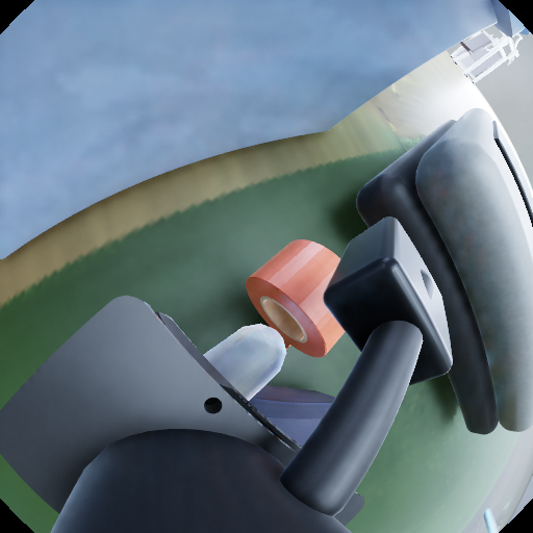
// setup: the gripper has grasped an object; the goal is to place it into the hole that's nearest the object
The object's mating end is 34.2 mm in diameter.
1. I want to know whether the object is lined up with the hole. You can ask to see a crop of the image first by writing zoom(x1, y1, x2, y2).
zoom(230, 250, 360, 380)
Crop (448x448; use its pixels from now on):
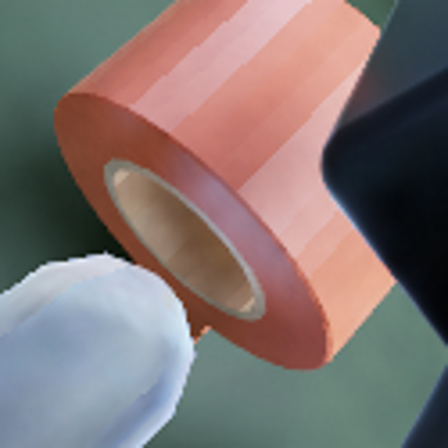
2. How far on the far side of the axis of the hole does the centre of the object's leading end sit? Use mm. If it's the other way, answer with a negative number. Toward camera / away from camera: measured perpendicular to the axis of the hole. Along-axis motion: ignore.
-3
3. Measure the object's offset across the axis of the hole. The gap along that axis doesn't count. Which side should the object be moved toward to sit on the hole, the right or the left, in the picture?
left
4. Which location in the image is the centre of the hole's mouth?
(181, 243)
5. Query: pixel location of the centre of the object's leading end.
(164, 292)
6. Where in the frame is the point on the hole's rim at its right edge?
(249, 310)
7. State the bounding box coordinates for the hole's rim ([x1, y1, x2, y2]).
[113, 170, 254, 311]
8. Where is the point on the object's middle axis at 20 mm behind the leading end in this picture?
(77, 365)
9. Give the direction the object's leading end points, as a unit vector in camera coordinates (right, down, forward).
[0.75, -0.55, 0.37]
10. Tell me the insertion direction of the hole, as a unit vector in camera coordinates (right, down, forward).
[0.70, -0.59, 0.39]
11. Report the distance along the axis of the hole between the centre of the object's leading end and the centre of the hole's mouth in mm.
9 mm
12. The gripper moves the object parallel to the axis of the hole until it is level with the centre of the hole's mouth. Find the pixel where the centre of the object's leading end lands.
(200, 256)
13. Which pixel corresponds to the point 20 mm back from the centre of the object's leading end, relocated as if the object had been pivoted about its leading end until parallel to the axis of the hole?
(82, 370)
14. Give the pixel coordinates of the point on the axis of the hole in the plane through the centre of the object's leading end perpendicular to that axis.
(145, 278)
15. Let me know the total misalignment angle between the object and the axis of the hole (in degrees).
4
